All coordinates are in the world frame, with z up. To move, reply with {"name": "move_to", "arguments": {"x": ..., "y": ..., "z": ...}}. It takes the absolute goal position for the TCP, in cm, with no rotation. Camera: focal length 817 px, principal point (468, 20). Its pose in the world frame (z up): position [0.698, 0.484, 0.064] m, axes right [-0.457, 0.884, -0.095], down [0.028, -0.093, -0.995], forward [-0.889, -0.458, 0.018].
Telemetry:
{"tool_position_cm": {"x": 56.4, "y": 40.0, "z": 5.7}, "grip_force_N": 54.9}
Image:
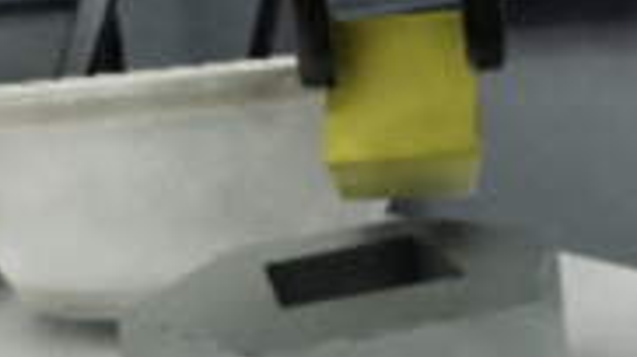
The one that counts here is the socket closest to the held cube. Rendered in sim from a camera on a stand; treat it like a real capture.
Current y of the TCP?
40.0
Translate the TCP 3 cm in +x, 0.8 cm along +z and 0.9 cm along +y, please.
{"name": "move_to", "arguments": {"x": 59.4, "y": 40.9, "z": 6.5}}
